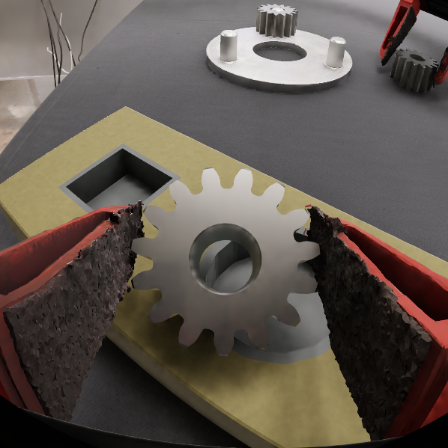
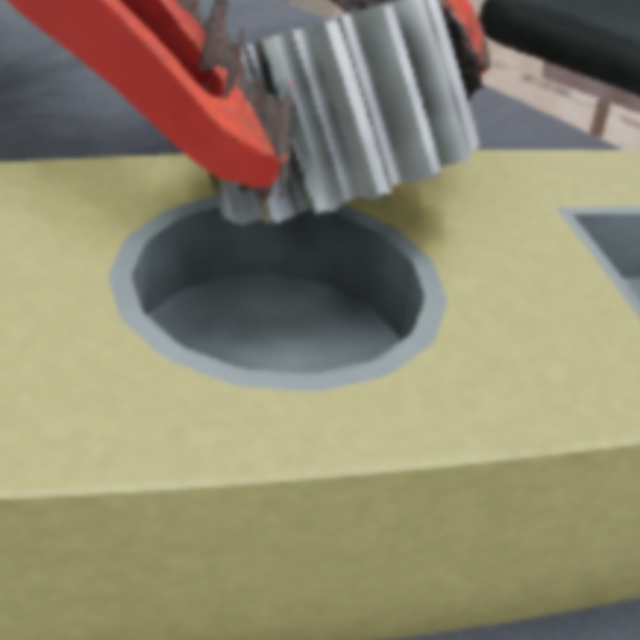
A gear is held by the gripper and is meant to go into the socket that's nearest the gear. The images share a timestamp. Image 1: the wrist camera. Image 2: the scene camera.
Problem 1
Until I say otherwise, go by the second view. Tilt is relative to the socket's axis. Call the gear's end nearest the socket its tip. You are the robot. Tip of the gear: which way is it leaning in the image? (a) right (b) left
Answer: a
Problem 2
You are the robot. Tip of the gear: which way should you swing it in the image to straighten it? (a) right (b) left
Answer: b
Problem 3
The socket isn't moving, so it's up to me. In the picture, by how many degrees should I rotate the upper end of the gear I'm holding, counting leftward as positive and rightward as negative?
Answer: -23°
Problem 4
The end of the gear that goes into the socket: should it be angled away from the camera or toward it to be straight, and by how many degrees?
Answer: Away from the camera, 19°
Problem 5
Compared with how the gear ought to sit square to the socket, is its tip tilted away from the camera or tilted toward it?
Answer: Toward it
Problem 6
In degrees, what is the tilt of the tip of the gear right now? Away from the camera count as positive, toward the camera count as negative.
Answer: -19°
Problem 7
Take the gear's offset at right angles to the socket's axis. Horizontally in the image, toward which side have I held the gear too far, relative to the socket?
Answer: The right.
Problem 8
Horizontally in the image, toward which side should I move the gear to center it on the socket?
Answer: The left.
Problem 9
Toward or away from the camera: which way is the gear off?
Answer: Away from the camera
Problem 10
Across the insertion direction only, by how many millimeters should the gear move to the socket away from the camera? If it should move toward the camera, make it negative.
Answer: -13.2 mm
